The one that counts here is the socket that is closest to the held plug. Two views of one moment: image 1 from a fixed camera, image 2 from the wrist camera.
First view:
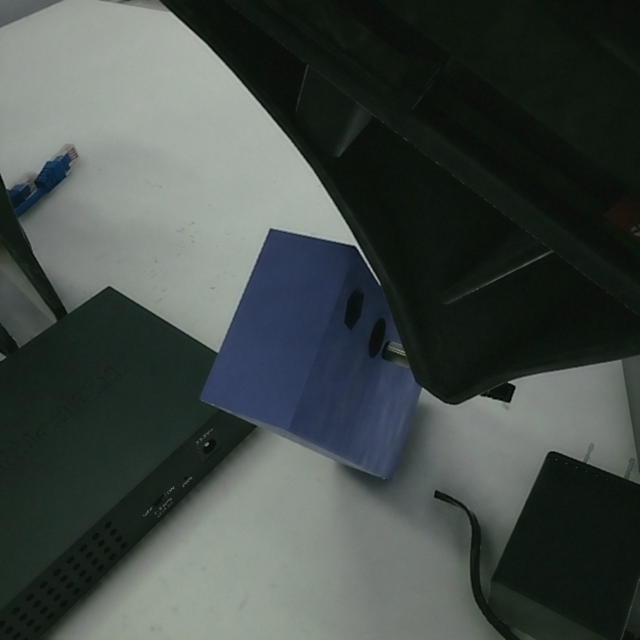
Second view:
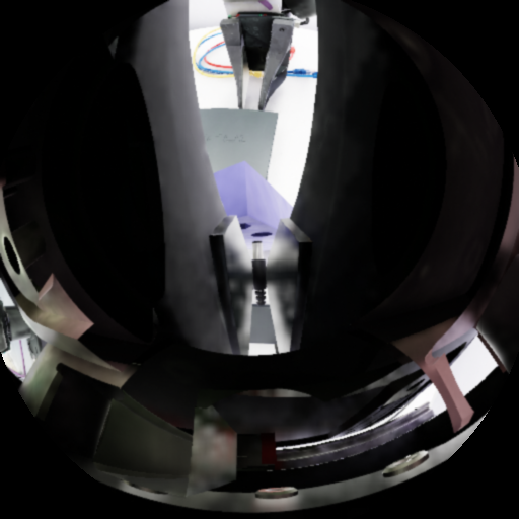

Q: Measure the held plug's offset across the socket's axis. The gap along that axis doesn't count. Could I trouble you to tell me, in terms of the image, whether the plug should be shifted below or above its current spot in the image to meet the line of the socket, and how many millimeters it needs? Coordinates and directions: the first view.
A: Above, 3 mm
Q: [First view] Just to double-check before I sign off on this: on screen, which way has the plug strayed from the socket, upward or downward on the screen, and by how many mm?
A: Downward, 3 mm
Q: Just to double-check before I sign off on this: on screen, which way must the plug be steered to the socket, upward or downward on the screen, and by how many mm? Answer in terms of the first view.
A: Upward, 3 mm
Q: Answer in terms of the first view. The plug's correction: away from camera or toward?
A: Away from the camera.
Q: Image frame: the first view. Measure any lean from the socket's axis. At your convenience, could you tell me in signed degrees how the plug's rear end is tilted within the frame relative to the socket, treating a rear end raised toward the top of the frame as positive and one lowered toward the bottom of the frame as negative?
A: -4.0°
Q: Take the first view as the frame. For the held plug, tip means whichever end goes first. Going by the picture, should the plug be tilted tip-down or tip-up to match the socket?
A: tip-down
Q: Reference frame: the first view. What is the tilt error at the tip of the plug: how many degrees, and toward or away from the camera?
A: 4.2° toward the camera
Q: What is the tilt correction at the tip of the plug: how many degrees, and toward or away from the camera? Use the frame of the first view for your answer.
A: 4.2° away from the camera
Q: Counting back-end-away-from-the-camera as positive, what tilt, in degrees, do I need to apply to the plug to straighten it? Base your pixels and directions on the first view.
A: -4.2 degrees
